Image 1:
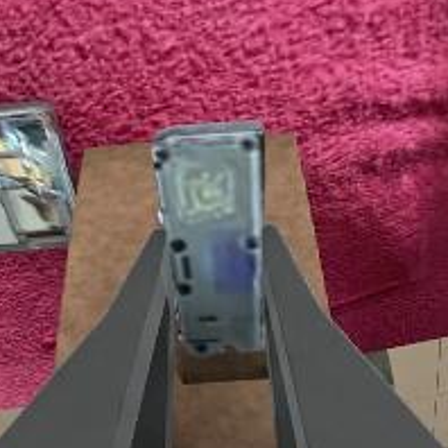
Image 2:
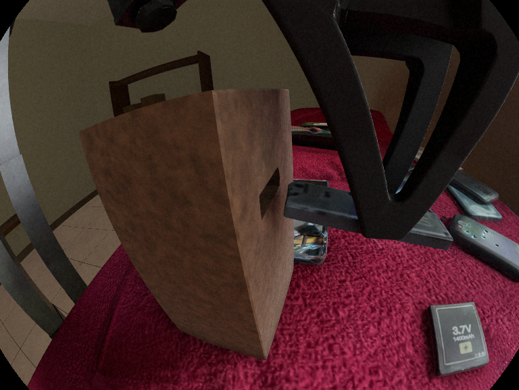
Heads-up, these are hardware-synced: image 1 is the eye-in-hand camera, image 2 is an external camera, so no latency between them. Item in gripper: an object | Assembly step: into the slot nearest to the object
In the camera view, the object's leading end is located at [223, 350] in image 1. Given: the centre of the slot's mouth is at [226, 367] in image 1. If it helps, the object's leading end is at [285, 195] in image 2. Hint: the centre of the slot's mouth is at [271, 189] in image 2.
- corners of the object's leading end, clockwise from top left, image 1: [189, 345], [258, 341], [259, 355], [188, 358]
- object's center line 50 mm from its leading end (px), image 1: [209, 196]
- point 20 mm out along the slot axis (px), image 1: [223, 327]
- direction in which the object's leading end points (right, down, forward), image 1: [0.04, 0.74, 0.67]
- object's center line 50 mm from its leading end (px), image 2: [410, 221]
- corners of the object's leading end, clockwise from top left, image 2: [290, 180], [288, 190], [279, 213], [280, 201]
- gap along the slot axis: 4.9 mm
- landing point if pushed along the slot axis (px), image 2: [272, 194]
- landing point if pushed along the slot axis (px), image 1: [224, 359]
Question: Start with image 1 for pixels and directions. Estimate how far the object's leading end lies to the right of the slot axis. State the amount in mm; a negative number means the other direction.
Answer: -0.3
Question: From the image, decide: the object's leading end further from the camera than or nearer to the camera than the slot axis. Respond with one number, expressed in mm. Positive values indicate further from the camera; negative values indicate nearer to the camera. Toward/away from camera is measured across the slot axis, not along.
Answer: +2.4
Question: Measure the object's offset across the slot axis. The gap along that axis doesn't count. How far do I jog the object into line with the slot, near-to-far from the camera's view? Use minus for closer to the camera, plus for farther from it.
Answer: -2.4 mm
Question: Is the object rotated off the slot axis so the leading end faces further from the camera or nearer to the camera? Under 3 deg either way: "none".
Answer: nearer
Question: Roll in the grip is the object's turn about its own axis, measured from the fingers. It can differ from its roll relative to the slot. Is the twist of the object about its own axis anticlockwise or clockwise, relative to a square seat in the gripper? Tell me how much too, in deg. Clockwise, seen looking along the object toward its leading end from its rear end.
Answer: anticlockwise, 0.2 deg
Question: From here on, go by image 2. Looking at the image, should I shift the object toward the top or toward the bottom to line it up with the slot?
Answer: Shift it toward the top of the image.
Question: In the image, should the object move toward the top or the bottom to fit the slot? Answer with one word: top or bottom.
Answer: top
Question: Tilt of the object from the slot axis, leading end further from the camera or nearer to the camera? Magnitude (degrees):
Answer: nearer, 4.5 deg
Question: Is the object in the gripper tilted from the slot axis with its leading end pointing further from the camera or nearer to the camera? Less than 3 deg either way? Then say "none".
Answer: nearer
